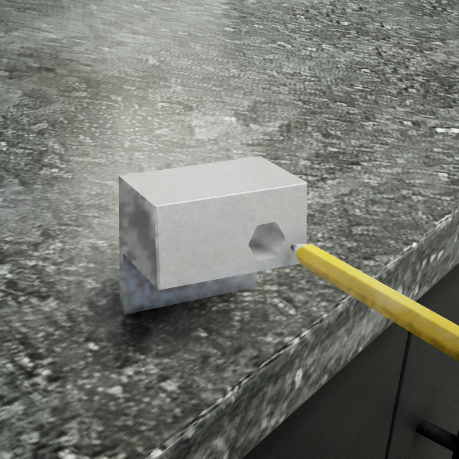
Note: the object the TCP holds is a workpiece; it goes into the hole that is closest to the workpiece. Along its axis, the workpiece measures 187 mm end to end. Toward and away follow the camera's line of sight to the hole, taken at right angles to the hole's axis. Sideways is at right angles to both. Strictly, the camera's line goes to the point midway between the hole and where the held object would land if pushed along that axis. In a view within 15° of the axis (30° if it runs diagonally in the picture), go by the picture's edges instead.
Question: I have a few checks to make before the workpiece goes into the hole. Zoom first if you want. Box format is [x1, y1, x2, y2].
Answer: [220, 180, 360, 320]
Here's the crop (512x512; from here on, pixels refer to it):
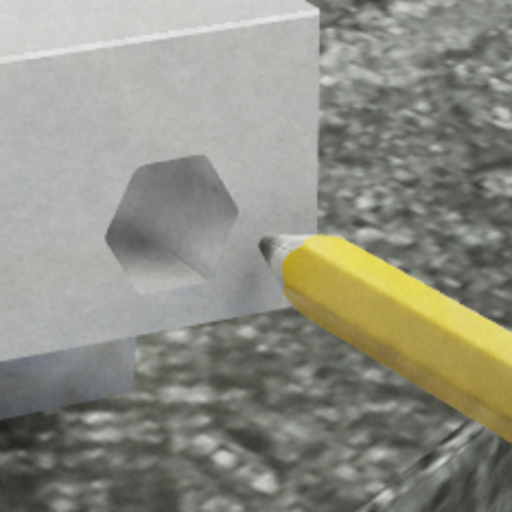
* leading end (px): (266, 243)
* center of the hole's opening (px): (172, 224)
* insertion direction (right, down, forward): [-0.40, -0.31, 0.86]
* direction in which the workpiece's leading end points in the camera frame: [-0.38, -0.24, 0.90]
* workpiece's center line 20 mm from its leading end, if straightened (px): (373, 318)
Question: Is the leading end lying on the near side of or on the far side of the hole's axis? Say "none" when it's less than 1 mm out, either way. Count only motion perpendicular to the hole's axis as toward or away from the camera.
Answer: far side
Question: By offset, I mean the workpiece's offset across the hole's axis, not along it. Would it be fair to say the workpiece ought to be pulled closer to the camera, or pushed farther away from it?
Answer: pulled
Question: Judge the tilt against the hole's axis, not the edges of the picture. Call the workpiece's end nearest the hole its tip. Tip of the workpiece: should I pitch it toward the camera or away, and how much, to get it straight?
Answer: Toward, 4°
